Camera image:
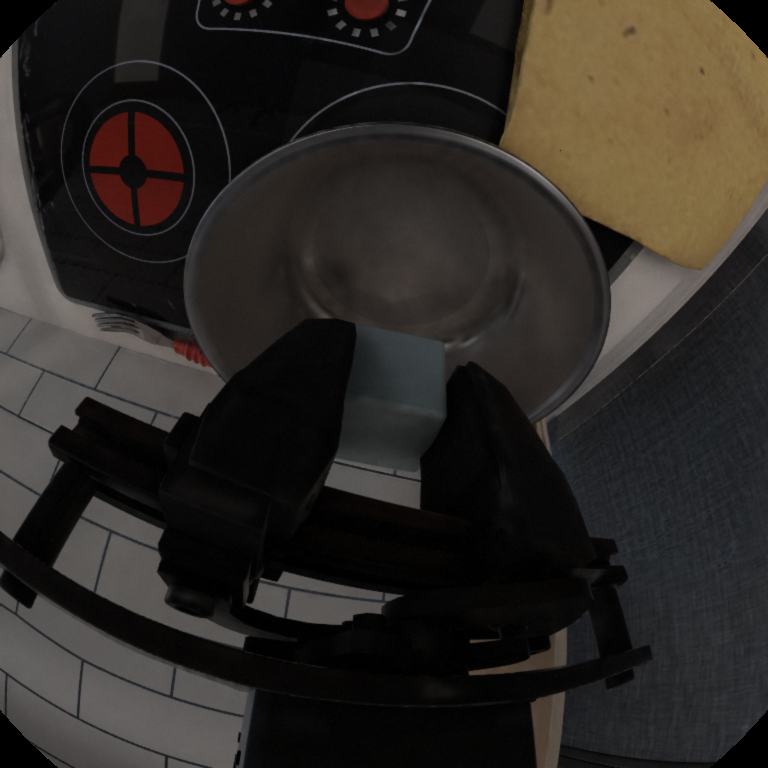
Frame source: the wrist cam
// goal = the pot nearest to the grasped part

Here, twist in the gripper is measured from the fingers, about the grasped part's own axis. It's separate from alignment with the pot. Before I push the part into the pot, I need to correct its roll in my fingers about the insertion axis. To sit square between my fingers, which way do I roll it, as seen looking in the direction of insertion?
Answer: Clockwise

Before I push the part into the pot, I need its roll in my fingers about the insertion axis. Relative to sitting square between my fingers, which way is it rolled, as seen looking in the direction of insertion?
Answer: Counterclockwise

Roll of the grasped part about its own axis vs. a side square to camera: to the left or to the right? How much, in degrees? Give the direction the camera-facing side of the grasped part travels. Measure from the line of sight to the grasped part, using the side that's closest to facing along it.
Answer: Right, 5 degrees

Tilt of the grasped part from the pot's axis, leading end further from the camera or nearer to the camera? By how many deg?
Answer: Further, 6 degrees

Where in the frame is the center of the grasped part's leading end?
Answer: x=388, y=364

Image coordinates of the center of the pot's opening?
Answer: x=391, y=357

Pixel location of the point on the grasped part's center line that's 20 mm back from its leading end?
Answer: x=380, y=425

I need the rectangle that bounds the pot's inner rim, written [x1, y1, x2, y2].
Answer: [194, 141, 600, 451]

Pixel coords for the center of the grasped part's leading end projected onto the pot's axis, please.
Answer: x=390, y=364

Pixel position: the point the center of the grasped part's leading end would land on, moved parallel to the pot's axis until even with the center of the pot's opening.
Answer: x=389, y=357

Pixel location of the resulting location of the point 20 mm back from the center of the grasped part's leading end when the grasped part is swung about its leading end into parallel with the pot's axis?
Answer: x=382, y=430

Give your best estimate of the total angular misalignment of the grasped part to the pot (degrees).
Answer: 6 degrees
